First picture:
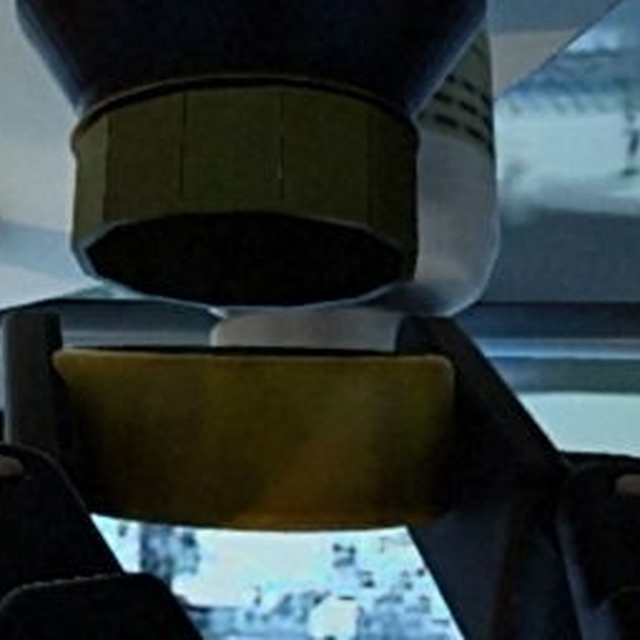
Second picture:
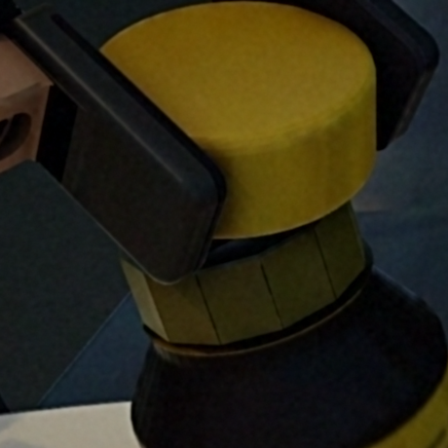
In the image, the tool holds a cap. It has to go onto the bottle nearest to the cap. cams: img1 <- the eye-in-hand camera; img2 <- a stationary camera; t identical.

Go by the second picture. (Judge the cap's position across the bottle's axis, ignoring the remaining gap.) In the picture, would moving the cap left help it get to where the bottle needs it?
Yes
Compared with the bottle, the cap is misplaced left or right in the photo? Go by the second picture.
Right
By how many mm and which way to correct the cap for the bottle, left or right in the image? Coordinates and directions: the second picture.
3 mm left
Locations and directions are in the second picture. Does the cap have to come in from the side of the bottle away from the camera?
No
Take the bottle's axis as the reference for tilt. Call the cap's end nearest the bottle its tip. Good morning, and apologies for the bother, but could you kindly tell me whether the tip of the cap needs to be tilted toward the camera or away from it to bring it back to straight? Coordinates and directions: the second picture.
Toward
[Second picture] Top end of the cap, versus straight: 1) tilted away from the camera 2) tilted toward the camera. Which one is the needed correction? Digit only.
1
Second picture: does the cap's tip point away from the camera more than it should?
yes
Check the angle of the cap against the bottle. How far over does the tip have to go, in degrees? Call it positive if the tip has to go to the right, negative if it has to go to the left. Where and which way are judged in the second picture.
+12°
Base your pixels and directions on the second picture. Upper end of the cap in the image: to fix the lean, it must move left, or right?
left
